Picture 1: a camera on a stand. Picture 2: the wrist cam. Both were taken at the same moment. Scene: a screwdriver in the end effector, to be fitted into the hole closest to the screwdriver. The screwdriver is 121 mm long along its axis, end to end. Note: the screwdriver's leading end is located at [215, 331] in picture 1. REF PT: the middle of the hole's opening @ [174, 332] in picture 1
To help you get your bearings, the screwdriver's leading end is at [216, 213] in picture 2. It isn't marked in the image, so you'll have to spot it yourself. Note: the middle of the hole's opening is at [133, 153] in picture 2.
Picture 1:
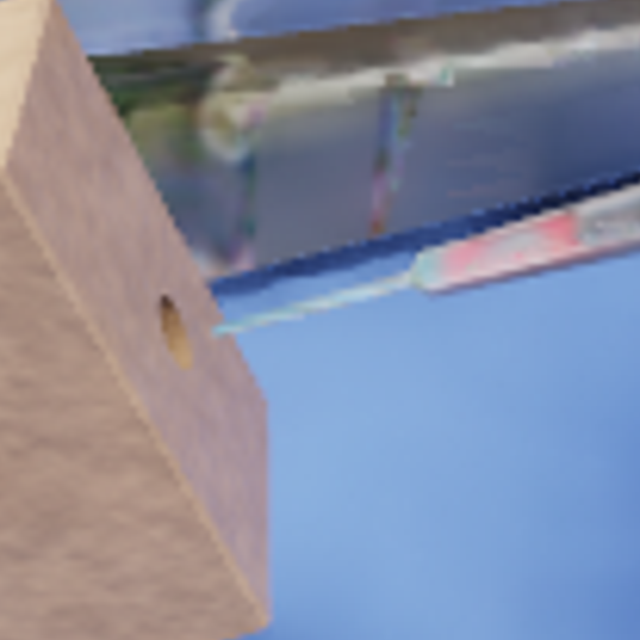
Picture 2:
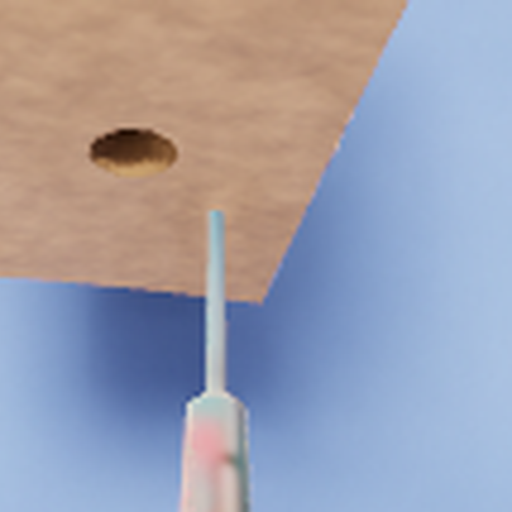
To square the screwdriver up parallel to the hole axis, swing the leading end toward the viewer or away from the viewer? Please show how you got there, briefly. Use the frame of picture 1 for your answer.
If it were straight, the screwdriver would be seen about 76° from end-on
It's seen about 80° from end-on
Its tail end leans 80 - 76 = 4° away from the viewer, so its leading end points toward the viewer
So: away
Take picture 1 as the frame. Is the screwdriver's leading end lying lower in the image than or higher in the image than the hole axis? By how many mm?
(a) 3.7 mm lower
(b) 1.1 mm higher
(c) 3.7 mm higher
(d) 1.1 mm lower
d
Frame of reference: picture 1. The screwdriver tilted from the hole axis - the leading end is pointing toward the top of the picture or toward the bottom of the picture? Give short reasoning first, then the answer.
Leading end at [215, 331]
30 mm back along its center line: [535, 246]
If it were straight, that would be at [529, 227]
The difference has a component of 20.1 px toward the bottom of the picture
At about 10.57 px/mm, that's 20.1 / 10.57 = 1.9 mm
Its tail end leans asin(1.9 / 30) = 4° that way, so its leading end points toward the top of the picture
So: up
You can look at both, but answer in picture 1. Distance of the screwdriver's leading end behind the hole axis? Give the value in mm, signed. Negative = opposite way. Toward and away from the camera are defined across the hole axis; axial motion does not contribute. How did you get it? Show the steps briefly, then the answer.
Picture 1: leading end at [215, 331], hole at [174, 332]
Picture 2: leading end at [216, 213], hole at [133, 153]
Let g be the gap along the axis, d the offset away from picture 1's camera, and s the offset downward in picture 1
s ≈ 1.1 mm
In picture 1 it looks 3.3 mm out along the axis: 0.97 g + 0.26 d = 3.3
In picture 2 it looks 7.2 mm across the axis (right is positive): 0.78 d - 0.63 s = 7.2
Solving: g = 0.7 mm, d = 10.1 mm
So: +10.1
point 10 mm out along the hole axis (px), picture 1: [289, 294]
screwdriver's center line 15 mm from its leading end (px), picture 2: [216, 361]
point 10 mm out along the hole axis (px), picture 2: [130, 245]
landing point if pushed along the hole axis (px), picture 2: [216, 207]
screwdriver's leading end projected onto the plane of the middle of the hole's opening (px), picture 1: [207, 334]
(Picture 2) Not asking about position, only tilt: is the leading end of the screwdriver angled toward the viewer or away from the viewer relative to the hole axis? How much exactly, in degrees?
toward, 5 degrees
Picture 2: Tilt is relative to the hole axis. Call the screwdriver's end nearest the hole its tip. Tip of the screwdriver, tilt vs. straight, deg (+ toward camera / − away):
5°
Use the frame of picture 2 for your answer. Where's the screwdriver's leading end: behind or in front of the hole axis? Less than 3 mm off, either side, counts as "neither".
behind
